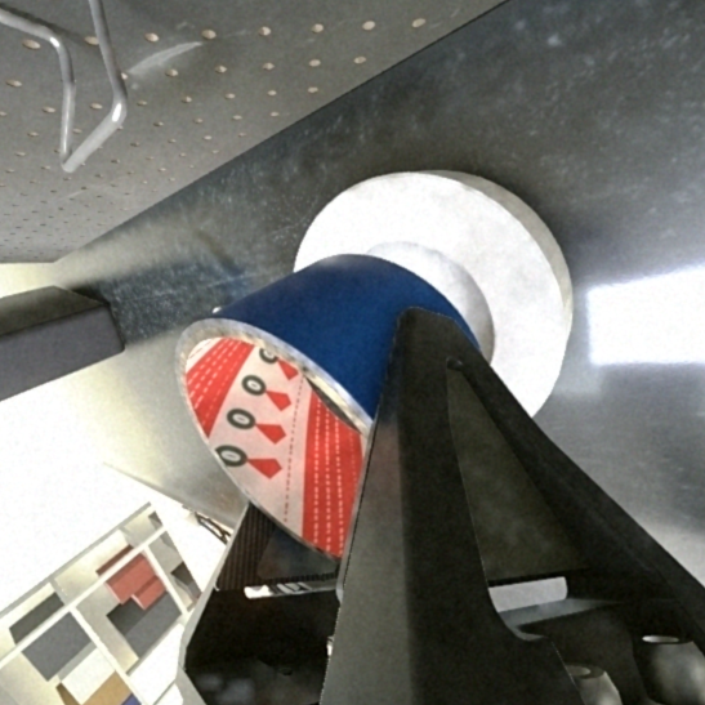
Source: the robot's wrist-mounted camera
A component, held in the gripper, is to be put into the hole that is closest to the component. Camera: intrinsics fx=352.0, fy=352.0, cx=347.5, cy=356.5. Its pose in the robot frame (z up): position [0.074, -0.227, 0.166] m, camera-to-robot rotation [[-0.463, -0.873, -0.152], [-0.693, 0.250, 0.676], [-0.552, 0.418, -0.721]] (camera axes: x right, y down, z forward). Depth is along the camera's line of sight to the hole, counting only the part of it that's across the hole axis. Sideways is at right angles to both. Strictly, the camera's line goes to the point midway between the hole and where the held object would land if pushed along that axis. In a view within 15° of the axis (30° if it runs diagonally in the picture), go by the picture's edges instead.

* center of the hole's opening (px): x=399, y=332
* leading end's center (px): x=370, y=368
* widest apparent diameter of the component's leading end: 239 px
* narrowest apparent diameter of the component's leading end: 168 px
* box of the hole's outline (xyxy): [327, 239, 494, 410]
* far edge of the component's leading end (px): x=320, y=409
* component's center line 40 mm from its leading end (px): x=298, y=440
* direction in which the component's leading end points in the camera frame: [0.56, -0.49, 0.67]
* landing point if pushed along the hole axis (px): x=417, y=326

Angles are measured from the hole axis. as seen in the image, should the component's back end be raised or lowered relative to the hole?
it should be raised.

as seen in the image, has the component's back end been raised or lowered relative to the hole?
it's been lowered.

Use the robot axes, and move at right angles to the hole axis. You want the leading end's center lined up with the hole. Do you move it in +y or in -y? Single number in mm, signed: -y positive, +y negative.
-10.1

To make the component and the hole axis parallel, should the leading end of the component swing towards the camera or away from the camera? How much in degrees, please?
away, 4 degrees

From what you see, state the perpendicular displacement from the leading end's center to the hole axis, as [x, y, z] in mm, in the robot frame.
[0.4, 10.1, 0.0]

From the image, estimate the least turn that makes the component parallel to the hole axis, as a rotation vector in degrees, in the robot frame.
[3, 4, 0]

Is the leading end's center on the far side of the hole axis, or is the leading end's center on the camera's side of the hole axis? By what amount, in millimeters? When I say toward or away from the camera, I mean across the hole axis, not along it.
camera's side, 9.5 mm
